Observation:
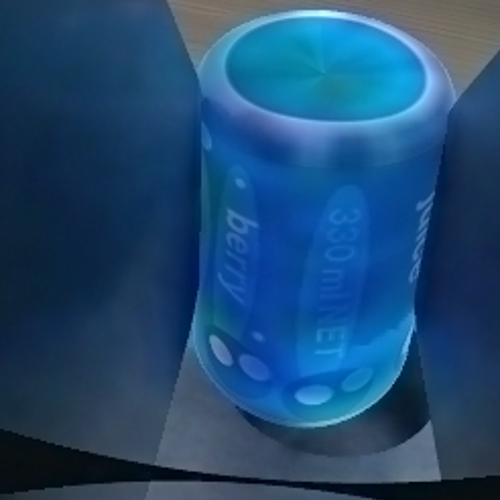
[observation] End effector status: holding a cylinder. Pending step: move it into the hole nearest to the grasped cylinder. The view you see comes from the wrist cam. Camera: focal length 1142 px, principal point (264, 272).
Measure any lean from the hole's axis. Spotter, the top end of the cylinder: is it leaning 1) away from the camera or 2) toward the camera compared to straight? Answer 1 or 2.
2
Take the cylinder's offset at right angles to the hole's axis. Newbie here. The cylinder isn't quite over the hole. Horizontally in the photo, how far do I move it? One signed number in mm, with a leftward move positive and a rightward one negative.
-4 mm
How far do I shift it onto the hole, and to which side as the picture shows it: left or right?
4 mm to the right
